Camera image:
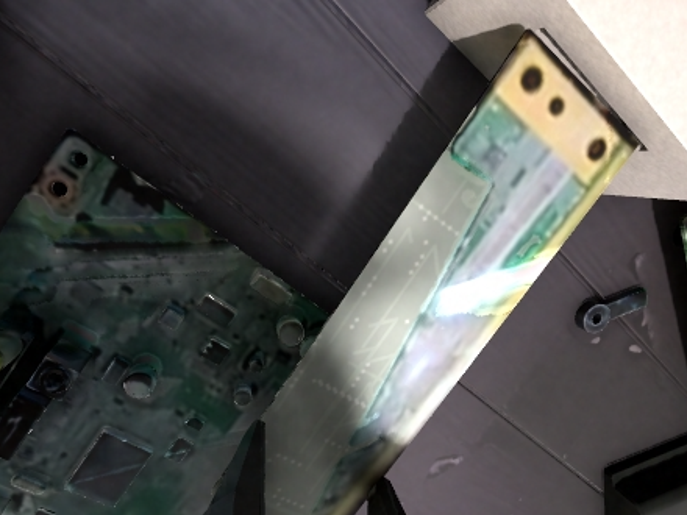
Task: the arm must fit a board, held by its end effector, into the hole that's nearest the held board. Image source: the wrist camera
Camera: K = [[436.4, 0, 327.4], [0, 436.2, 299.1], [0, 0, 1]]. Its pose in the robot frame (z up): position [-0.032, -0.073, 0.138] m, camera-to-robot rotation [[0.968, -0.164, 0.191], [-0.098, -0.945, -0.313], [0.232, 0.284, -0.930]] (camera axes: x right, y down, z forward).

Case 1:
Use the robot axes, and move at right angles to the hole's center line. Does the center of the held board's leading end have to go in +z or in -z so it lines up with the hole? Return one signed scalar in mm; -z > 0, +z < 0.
2.2
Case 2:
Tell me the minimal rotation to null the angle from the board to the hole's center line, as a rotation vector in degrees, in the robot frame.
[-2, 2, -2]
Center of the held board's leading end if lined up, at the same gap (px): (590, 100)
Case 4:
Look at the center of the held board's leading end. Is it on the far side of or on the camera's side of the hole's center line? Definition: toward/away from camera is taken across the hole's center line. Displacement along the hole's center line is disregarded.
Camera's side
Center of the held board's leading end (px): (587, 88)
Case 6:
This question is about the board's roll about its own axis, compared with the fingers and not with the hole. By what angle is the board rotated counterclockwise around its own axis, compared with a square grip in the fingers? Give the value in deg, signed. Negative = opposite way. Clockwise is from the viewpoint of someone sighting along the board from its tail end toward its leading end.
1
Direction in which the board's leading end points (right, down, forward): [0.55, -0.82, -0.17]
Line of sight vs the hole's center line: 60°
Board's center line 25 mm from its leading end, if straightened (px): (527, 171)
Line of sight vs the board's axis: 64°
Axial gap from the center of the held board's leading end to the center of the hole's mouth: 1.9 mm
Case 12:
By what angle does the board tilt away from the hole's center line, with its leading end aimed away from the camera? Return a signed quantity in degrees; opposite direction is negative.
-4
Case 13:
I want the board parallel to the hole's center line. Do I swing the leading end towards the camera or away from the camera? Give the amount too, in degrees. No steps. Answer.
4° away
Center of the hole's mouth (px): (595, 94)
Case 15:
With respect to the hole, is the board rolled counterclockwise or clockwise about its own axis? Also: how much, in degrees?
2° counterclockwise
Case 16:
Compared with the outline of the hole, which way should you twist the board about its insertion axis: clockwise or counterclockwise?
Twist it clockwise.
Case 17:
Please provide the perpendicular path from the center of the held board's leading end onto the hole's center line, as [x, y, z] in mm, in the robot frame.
[3.2, -2.9, -2.2]
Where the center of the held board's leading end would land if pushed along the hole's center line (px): (592, 81)
